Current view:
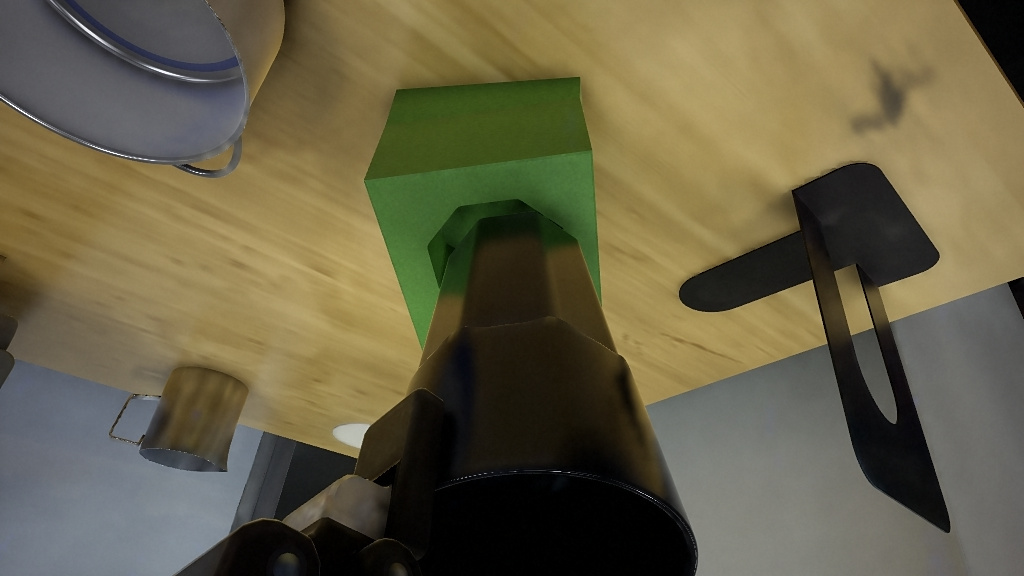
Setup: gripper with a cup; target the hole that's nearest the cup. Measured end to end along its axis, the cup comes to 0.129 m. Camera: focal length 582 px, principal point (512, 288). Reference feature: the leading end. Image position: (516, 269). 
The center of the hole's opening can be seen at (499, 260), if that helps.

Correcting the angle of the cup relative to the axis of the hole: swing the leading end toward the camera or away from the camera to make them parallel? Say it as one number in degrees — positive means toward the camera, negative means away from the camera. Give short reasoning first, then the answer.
If it were straight, the cup would be seen about 38° from end-on
It's seen about 33° from end-on
Its back end leans 38 - 33 = 5° toward the camera, so its leading end points away from the camera
Answer: +5
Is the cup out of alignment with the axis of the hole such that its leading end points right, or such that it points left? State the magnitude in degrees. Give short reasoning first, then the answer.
Leading end at (516, 269)
50 mm back along its center line: (519, 349)
If it were straight, that would be at (517, 358)
The difference has a component of 1.5 px right
At about 2.94 px/mm, that's 1.5 / 2.94 = 0.5 mm
Its back end leans asin(0.5 / 50) = 1° that way, so its leading end points left
Answer: 1° left
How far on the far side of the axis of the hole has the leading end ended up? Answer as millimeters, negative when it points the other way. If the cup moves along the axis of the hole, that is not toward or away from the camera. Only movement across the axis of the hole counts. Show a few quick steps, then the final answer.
Leading end at (516, 269), hole at (499, 260)
Gap along the axis ≈ 14.7 mm
Pushed straight in, it lands at (516, 248)
Its miss has a component of 12.3 px toward the camera
Scale that way ≈ 1.87 px/mm
Offset = 12.3 / 1.87 = 6.6 mm
Answer: -6.6
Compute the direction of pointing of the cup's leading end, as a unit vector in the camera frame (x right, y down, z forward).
[-0.01, -0.57, 0.82]
